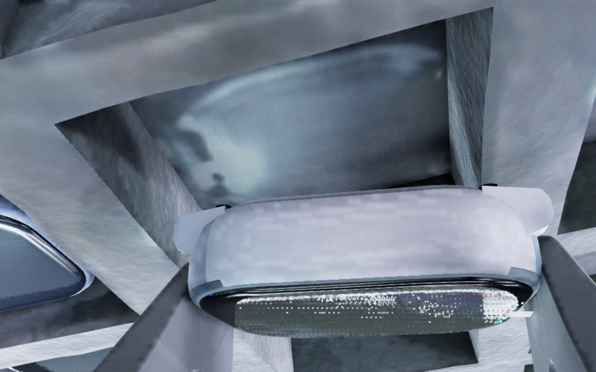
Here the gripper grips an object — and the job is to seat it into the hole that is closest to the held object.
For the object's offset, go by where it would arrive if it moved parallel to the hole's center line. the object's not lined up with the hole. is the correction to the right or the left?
to the left

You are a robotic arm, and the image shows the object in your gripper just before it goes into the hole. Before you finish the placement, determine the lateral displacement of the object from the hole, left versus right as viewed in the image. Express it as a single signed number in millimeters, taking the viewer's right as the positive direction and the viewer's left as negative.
+7.0 mm

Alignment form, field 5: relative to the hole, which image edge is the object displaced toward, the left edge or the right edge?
Right edge

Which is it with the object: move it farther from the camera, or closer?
Move it farther from the camera, 3.3 mm.

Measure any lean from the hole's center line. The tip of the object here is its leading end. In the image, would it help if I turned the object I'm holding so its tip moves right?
No

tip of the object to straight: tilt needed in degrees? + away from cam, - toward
+14°

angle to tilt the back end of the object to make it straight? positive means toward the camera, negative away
+14°

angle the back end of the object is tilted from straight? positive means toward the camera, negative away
-14°
